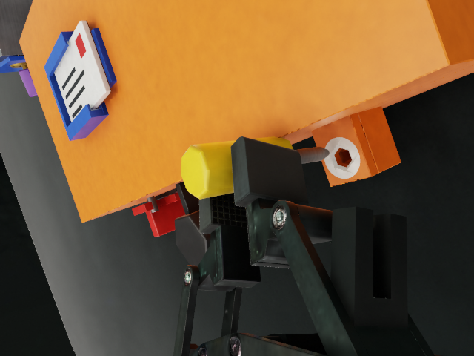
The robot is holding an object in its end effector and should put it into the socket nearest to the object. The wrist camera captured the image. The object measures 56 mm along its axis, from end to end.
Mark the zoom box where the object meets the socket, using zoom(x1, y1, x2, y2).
zoom(290, 100, 390, 200)
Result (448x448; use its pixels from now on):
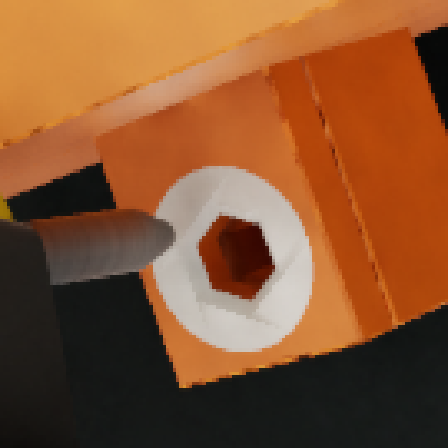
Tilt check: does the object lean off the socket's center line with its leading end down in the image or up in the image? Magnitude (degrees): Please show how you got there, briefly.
Leading end at (165, 234)
10 mm back along its center line: (79, 247)
If it were straight, that would be at (86, 263)
The difference has a component of 17.5 px up in the image
At about 13.13 px/mm, that's 17.5 / 13.13 = 1.3 mm
Its rear end leans asin(1.3 / 10) = 7° that way, so its leading end points down in the image
Answer: down, 7°
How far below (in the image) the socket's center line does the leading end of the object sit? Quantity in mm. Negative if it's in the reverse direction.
-3.6
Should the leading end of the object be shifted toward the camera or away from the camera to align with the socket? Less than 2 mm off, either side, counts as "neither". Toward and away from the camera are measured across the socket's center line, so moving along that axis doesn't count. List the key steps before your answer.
Leading end at (165, 234), socket at (228, 260)
Gap along the axis ≈ 2.0 mm
Pushed straight in, it lands at (180, 229)
Its miss has a component of 33.4 px away from the camera
Scale that way ≈ 10.28 px/mm
Offset = 33.4 / 10.28 = 3.2 mm
Answer: toward
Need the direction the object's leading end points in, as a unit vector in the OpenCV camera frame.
[0.79, -0.13, 0.59]
